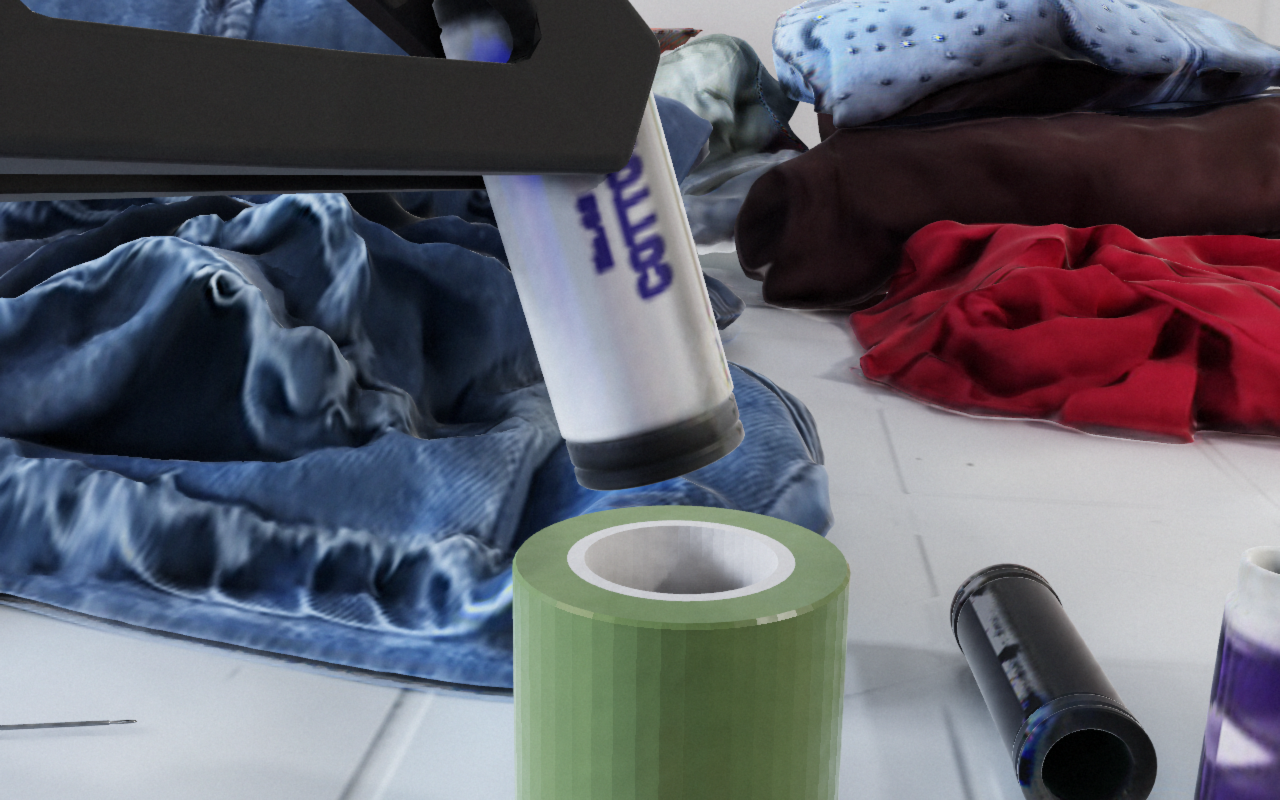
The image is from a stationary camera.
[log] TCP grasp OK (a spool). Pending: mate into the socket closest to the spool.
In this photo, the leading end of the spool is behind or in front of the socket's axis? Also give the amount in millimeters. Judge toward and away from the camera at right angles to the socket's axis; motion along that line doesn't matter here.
2.8 mm in front
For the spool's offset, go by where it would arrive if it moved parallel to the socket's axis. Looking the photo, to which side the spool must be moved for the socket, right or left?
Right
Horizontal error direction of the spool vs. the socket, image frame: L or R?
L
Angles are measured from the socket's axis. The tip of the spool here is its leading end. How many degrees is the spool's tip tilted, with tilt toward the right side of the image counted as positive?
17°
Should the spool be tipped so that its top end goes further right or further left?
right
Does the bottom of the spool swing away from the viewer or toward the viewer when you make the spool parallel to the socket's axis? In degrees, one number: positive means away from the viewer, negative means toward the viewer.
1
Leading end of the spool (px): (661, 458)
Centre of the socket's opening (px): (681, 557)
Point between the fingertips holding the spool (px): (592, 121)
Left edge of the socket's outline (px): (584, 555)
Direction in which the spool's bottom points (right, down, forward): [0.27, 0.94, 0.21]
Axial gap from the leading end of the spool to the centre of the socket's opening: 13.0 mm
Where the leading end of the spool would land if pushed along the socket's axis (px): (659, 565)
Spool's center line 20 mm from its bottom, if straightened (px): (664, 283)
